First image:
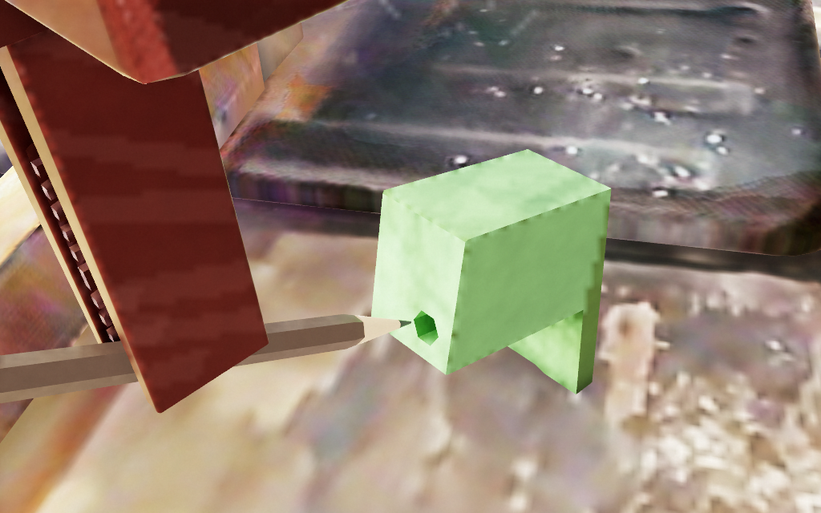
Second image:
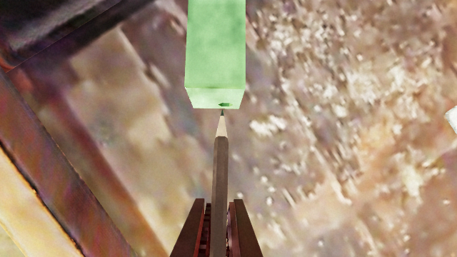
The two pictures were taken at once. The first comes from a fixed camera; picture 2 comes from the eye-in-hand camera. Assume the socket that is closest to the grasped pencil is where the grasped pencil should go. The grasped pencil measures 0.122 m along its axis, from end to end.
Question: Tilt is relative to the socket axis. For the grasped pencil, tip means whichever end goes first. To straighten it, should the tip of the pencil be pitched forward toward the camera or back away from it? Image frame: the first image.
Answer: The tip should be pitched forward toward the camera.

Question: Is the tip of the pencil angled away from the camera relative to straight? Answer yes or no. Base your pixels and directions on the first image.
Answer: yes

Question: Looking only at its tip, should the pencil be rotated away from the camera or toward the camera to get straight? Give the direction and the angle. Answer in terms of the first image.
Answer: Toward the camera, 9°

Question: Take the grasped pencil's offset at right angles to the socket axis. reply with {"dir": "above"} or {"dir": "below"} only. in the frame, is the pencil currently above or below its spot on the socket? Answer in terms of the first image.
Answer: {"dir": "above"}

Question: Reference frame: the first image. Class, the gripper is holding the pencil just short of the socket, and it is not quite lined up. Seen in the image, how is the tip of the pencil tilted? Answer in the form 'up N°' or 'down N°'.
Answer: down 10°
